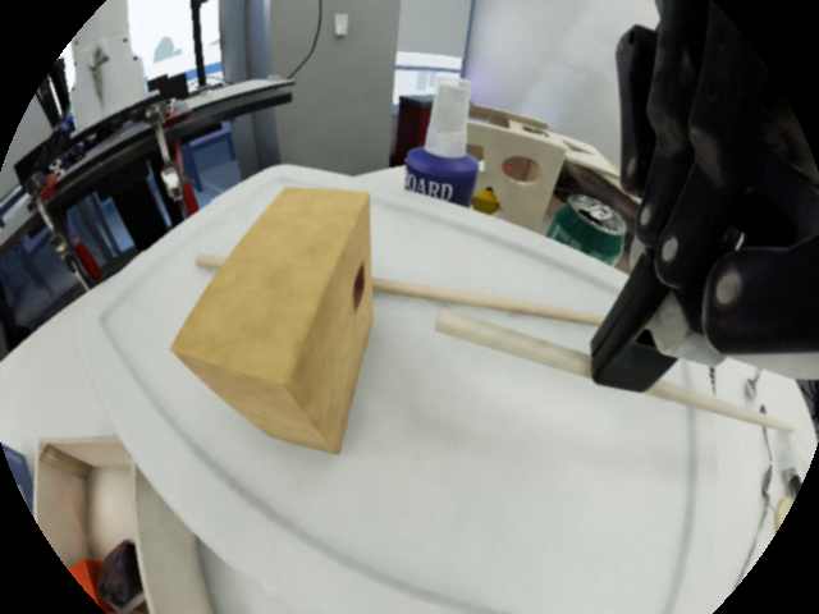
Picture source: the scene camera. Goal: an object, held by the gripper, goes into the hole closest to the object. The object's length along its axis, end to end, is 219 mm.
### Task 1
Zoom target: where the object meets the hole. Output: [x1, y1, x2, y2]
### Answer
[320, 170, 540, 390]
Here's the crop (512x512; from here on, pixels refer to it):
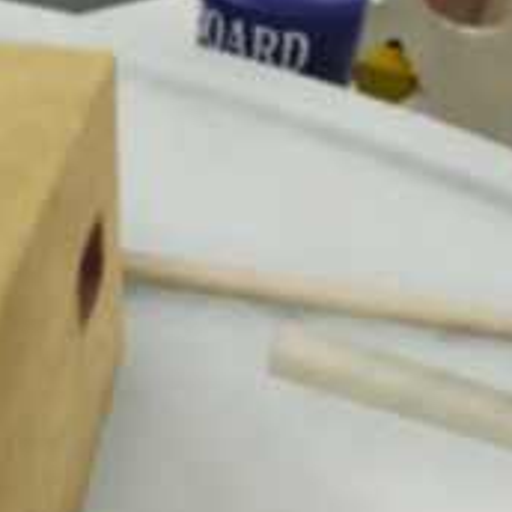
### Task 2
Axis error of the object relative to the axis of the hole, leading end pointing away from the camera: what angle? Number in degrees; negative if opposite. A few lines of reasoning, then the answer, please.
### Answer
If it were straight, the object would be seen about 94° from end-on
It's seen about 87° from end-on
Its tail end leans 94 - 87 = 7° towards the camera, so its leading end points away from the camera
Final answer: +7
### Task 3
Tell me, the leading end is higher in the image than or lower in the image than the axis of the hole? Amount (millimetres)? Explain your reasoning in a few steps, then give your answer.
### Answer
Leading end at [274, 346], hole at [91, 272]
Gap along the axis ≈ 22.3 mm
Pushed straight in, it lands at [94, 318]
Its miss has a component of 44.6 px down in the image
Scale that way ≈ 8.43 px/mm
Offset = 44.6 / 8.43 = 5.3 mm
Final answer: Lower, 5.3 mm
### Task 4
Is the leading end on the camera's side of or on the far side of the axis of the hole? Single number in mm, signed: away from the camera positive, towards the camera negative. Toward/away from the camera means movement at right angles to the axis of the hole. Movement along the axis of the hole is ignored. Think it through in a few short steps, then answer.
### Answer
Leading end at [274, 346], hole at [91, 272]
Gap along the axis ≈ 22.3 mm
Pushed straight in, it lands at [94, 318]
Its miss has a component of 9.6 px away from the camera
Scale that way ≈ 1.69 px/mm
Offset = 9.6 / 1.69 = 5.7 mm
Final answer: +5.7
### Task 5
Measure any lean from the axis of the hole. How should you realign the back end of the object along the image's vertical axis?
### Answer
Tilt it up
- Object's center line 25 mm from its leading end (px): [468, 407]
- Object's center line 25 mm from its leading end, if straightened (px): [468, 376]
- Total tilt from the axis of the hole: 11 degrees
